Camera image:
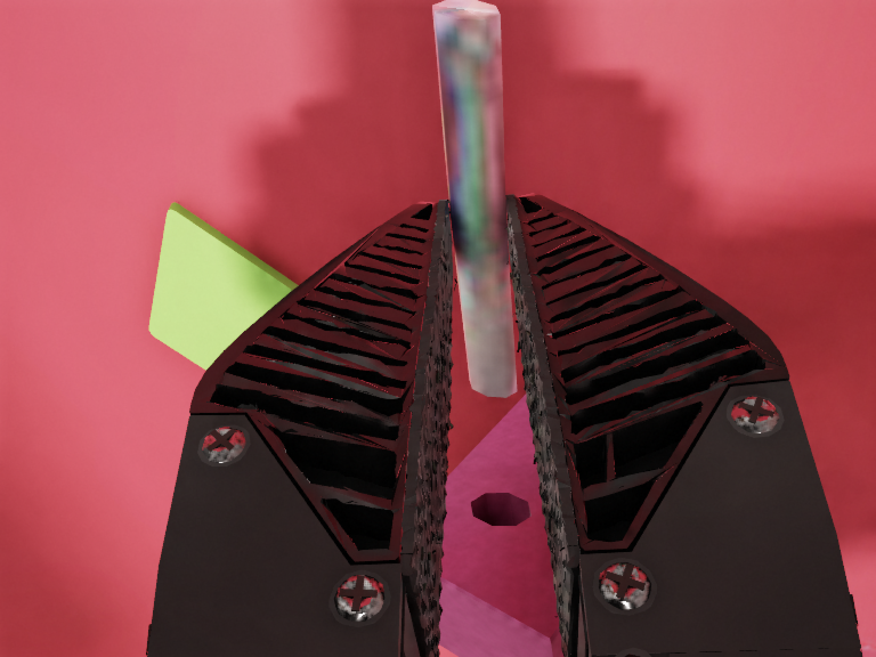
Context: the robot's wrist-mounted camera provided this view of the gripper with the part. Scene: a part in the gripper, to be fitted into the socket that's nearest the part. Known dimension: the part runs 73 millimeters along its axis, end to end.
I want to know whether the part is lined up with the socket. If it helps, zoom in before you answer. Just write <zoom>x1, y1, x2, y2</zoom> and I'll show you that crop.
<zoom>300, 110, 750, 560</zoom>
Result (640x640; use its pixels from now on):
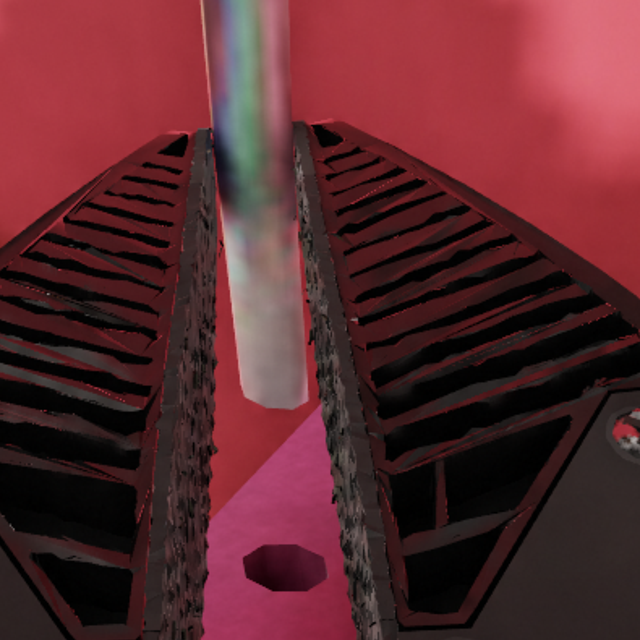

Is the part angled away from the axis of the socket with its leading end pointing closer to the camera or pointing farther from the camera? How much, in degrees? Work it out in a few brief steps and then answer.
If it were straight, the part would be seen about 49° from end-on
It's seen about 41° from end-on
Its rear end leans 49 - 41 = 8° closer to the camera, so its leading end points farther from the camera
Answer: Farther, 8°

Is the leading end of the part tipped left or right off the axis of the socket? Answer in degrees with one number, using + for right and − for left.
-3

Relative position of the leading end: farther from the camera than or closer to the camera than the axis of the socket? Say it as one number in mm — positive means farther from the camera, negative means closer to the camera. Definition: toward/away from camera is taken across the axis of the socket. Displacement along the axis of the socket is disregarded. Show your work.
Leading end at (274, 392), socket at (284, 567)
Gap along the axis ≈ 27.4 mm
Pushed straight in, it lands at (296, 537)
Its miss has a component of 28.1 px farther from the camera
Scale that way ≈ 5.43 px/mm
Offset = 28.1 / 5.43 = 5.2 mm
Answer: 5.2
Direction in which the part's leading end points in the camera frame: [0.09, 0.70, 0.71]
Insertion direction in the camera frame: [0.15, 0.78, 0.60]
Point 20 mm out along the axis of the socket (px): (267, 464)
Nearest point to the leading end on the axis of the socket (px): (260, 422)
